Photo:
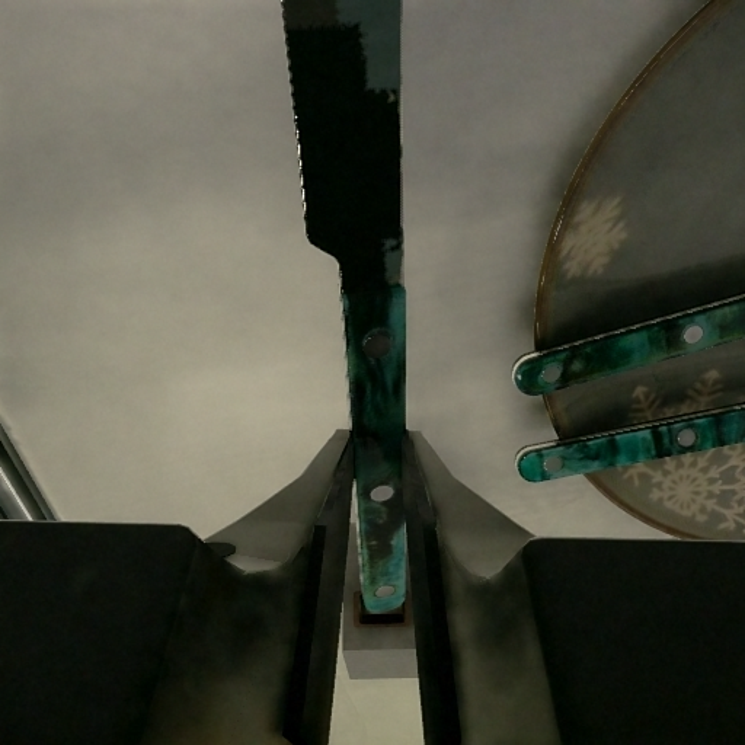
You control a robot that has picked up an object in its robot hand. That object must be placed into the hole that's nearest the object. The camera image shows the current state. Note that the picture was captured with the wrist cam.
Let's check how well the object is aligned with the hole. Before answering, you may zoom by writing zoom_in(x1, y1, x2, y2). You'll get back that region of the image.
zoom_in(300, 490, 450, 640)
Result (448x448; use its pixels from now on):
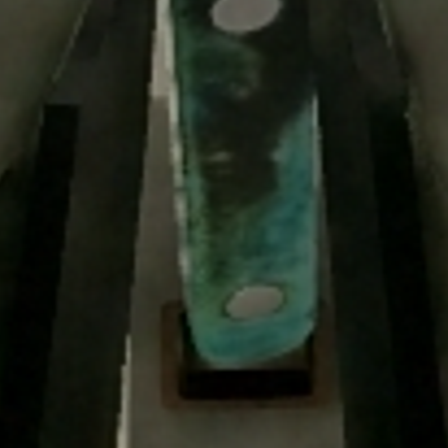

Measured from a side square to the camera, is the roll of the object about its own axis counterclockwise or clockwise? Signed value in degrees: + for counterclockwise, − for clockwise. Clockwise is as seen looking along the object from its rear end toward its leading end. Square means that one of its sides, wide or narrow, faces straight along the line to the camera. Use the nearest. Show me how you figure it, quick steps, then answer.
Across its leading end, its midline runs from (211, 341) to (287, 326)
Square to the camera, that would run from (210, 334) to (288, 332)
So it's rolled about 10° counterclockwise
Answer: 10

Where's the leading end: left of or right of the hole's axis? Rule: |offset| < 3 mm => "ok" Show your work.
Leading end at (249, 333), hole at (245, 353)
Gap along the axis ≈ 0.9 mm
Pushed straight in, it lands at (249, 336)
Its miss has a component of 4.8 px right
Scale that way ≈ 9.31 px/mm
Offset = 4.8 / 9.31 = 0.5 mm
Answer: ok

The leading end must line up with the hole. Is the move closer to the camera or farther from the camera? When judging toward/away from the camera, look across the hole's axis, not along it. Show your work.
Leading end at (249, 333), hole at (245, 353)
Gap along the axis ≈ 0.9 mm
Pushed straight in, it lands at (249, 336)
Its miss has a component of 16.8 px farther from the camera
Scale that way ≈ 9.61 px/mm
Offset = 16.8 / 9.61 = 1.7 mm
Answer: closer

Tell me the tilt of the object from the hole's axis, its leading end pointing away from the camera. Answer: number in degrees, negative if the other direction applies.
-13

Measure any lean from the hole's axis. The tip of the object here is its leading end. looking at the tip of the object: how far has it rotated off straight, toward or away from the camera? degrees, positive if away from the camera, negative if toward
-13°

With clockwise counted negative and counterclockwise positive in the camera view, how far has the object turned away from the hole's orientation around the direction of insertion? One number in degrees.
+11°

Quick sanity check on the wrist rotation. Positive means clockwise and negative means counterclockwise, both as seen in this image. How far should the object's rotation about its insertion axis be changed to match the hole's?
11°

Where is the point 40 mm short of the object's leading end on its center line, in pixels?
(241, 109)

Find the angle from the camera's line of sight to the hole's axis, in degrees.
16 degrees

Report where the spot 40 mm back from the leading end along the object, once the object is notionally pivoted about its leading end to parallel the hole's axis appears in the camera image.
(243, 199)
